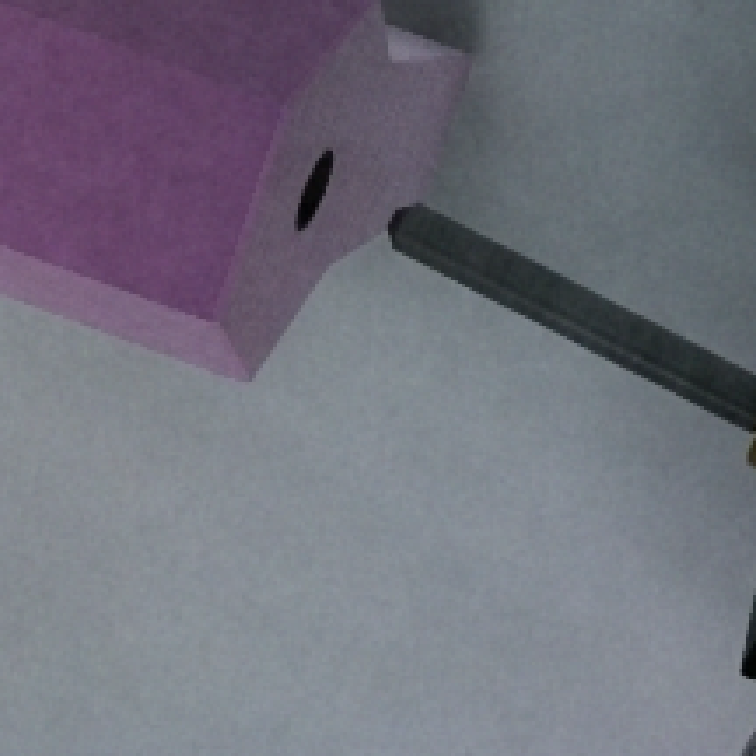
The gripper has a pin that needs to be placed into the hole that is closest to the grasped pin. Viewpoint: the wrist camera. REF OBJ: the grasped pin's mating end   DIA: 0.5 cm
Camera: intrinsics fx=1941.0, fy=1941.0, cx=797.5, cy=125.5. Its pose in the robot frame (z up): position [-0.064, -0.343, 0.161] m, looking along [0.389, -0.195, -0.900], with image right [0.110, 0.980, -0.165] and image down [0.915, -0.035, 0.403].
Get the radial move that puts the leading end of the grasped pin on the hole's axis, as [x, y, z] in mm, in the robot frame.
[0.9, -0.4, -1.4]
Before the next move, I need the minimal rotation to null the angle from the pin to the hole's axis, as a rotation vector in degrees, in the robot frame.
[-5, 2, 5]
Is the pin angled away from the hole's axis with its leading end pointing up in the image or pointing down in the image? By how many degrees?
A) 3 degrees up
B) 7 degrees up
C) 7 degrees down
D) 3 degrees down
B
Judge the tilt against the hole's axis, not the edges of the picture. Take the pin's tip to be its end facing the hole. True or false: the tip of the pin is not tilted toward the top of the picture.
False
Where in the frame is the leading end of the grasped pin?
(393, 218)
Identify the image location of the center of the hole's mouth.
(314, 190)
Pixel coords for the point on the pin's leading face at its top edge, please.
(406, 194)
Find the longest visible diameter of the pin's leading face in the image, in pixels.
54
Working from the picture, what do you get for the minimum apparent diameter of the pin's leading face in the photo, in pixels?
12
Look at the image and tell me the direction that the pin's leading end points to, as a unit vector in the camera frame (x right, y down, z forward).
[-0.89, -0.45, 0.06]
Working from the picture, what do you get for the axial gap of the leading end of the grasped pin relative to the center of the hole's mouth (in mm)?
8.3
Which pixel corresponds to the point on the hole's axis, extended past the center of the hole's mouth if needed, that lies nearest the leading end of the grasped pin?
(396, 220)
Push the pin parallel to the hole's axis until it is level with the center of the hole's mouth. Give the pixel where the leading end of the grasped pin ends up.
(310, 188)
